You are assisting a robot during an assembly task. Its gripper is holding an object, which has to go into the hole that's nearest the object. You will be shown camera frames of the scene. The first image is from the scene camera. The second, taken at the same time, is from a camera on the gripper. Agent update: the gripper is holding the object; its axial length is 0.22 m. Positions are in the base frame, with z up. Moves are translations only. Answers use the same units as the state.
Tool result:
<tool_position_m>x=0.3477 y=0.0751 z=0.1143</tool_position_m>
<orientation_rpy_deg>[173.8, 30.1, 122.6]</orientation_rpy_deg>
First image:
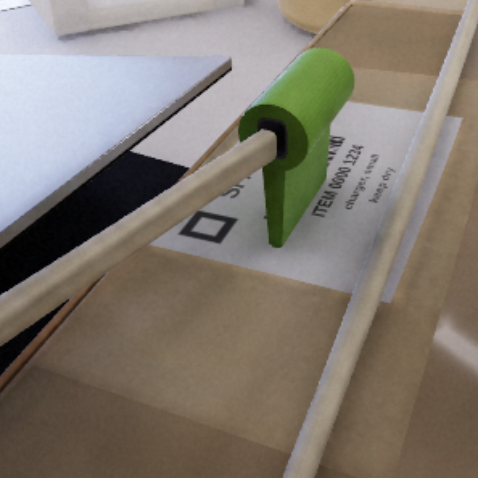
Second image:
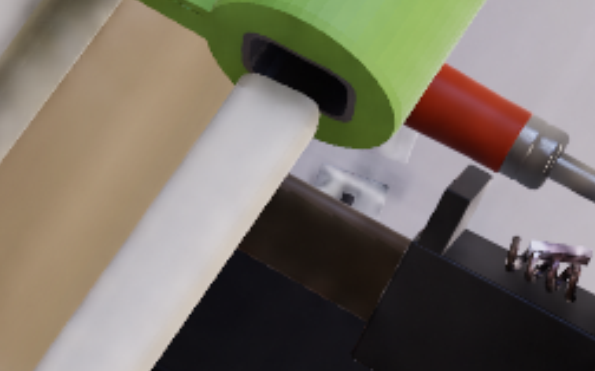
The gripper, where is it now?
x=0.3477 y=0.0751 z=0.1143
